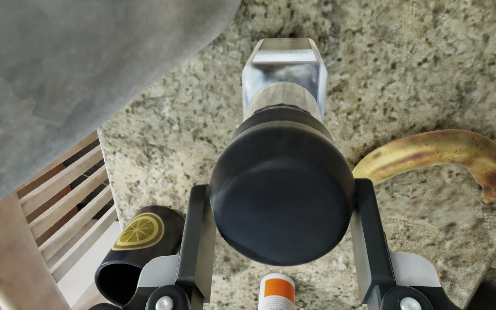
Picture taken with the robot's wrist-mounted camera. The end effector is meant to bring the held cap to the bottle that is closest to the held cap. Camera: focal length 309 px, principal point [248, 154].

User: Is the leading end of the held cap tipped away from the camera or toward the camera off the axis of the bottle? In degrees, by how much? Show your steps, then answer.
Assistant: If it were straight, the held cap would be seen about 29° from end-on
It's seen about 28° from end-on
Its rear end leans 29 - 28 = 1° toward the camera, so its leading end points away from the camera
So: Away, 1°
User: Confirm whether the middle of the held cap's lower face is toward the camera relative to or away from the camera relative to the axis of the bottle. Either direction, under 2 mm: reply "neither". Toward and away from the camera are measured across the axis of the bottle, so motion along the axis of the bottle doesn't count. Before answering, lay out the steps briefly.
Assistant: Leading end at [281, 158], bottle at [280, 146]
Gap along the axis ≈ 18.2 mm
Pushed straight on, it lands at [281, 141]
Its miss has a component of 5.3 px toward the camera
Scale that way ≈ 1.8 px/mm
Offset = 5.3 / 1.8 = 2.9 mm
So: Toward
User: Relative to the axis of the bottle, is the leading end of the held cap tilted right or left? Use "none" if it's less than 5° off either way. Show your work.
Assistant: Leading end at [281, 158]
30 mm back along its center line: [280, 198]
If it were straight, that would be at [279, 199]
The difference has a component of 1.4 px right
At about 2.8 px/mm, that's 1.4 / 2.8 = 0.5 mm
Its rear end leans asin(0.5 / 30) = 1° that way, so its leading end points left
So: none
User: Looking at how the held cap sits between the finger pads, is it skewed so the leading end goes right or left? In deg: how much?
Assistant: 0°
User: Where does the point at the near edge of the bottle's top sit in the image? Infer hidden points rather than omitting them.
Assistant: [283, 105]
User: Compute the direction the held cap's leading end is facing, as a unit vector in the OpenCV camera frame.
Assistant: [0.10, -0.46, 0.88]
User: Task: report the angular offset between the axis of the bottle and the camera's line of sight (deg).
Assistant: 27°
